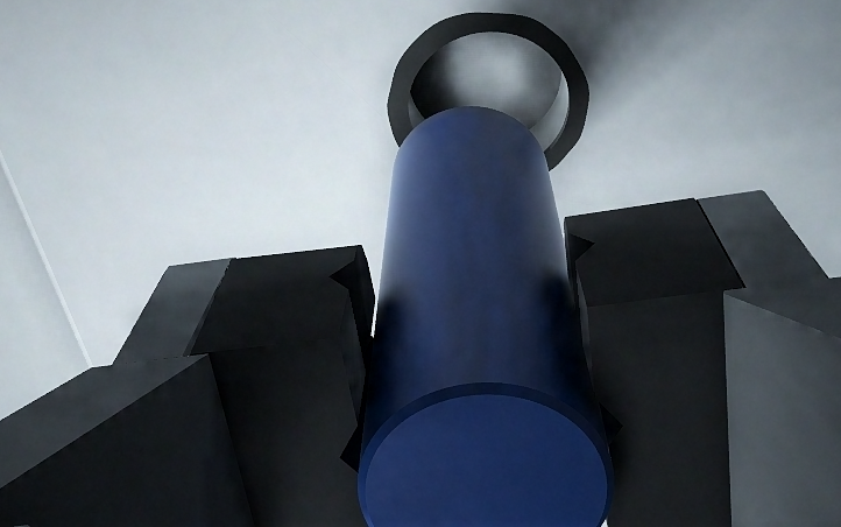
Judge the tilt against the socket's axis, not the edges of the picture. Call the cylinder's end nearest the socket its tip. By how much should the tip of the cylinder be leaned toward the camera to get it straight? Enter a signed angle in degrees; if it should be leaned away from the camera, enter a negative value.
7°

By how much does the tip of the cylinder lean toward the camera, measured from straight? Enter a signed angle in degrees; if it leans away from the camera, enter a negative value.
-7°

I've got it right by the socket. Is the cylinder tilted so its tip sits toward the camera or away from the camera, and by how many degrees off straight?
Tip away from the camera, 7°

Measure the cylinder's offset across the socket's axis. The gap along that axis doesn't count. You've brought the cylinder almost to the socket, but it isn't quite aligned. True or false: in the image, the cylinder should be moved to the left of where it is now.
False

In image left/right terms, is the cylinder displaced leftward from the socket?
Yes

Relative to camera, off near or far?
Far
